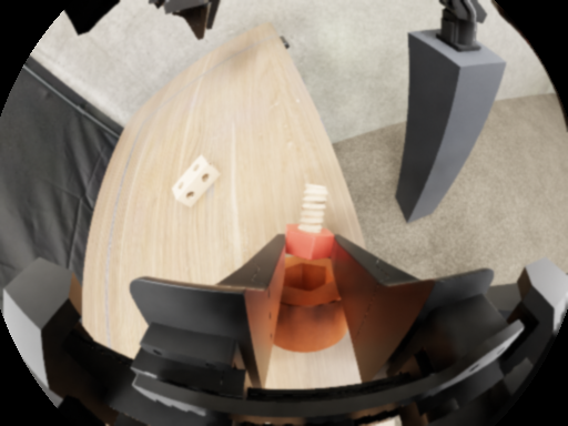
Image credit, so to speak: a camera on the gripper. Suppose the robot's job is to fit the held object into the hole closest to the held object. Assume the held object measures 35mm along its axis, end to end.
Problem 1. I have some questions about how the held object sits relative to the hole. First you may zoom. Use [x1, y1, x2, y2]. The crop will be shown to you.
[230, 170, 390, 330]
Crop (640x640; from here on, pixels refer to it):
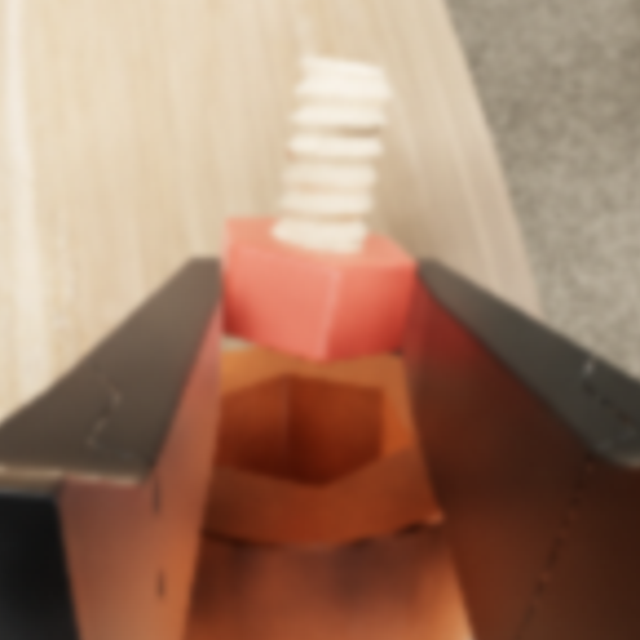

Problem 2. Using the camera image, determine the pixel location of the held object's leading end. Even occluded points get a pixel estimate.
(302, 326)

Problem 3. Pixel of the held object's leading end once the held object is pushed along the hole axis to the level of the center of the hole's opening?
(302, 422)

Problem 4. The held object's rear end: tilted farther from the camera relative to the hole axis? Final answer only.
Yes

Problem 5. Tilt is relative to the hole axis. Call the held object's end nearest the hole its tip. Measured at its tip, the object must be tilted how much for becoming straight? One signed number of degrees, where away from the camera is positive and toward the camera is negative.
+3.8°

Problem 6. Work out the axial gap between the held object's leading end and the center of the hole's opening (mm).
14.8

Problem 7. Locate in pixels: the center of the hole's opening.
(300, 423)

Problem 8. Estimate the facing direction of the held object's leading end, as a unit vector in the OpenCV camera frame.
[-0.14, 0.98, 0.16]

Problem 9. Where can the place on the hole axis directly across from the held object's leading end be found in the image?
(301, 326)
